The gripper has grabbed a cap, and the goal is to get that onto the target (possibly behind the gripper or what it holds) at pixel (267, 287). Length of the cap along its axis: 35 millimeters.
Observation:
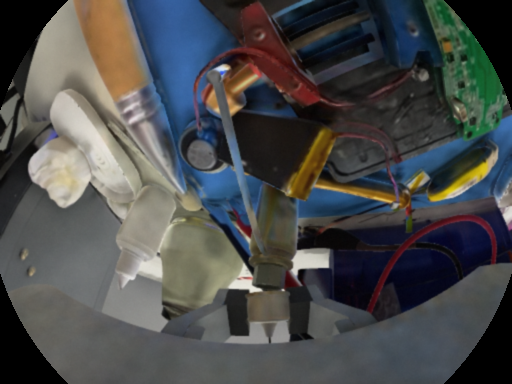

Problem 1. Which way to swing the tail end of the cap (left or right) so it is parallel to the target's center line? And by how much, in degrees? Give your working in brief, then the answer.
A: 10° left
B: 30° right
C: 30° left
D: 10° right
Leading end at (267, 294)
20 mm back along its center line: (269, 338)
If it were straight, that would be at (260, 338)
The difference has a component of 8.5 px right
At about 2.43 px/mm, that's 8.5 / 2.43 = 3.5 mm
Its tail end leans asin(3.5 / 20) = 10° that way, so its leading end points left
=> A
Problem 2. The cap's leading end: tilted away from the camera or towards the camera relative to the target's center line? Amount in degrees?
1° away
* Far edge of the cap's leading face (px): (267, 298)
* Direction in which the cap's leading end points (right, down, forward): [-0.02, -0.74, 0.67]
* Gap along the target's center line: 2.8 mm
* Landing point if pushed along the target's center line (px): (268, 289)
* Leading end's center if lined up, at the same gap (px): (266, 293)
